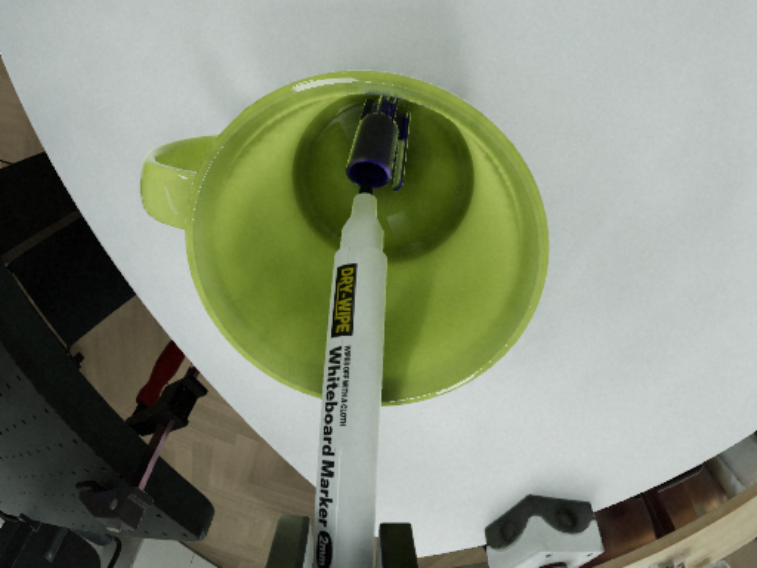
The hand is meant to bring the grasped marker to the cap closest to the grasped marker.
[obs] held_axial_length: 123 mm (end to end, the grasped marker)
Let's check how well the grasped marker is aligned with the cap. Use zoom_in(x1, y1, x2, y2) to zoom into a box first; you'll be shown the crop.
zoom_in(310, 120, 460, 270)
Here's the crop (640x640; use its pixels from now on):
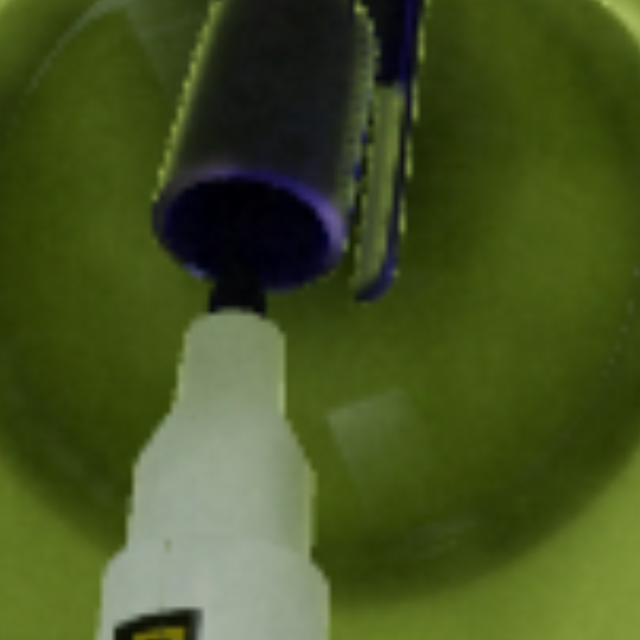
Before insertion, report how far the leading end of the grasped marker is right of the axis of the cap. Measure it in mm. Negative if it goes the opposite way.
0
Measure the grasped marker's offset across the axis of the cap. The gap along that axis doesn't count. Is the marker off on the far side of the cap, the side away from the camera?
No
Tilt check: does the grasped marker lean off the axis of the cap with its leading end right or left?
Left
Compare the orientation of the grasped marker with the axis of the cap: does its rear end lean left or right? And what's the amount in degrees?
6° right
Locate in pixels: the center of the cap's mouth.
(247, 234)
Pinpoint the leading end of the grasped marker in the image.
(240, 263)
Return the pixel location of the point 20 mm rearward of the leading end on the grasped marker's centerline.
(223, 482)
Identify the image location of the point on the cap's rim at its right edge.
(329, 252)
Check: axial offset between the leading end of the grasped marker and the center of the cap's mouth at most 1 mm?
No
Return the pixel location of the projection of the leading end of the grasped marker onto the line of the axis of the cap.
(237, 276)
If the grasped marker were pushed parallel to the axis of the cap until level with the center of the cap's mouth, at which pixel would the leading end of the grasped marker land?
(250, 221)
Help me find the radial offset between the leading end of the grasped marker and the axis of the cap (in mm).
2
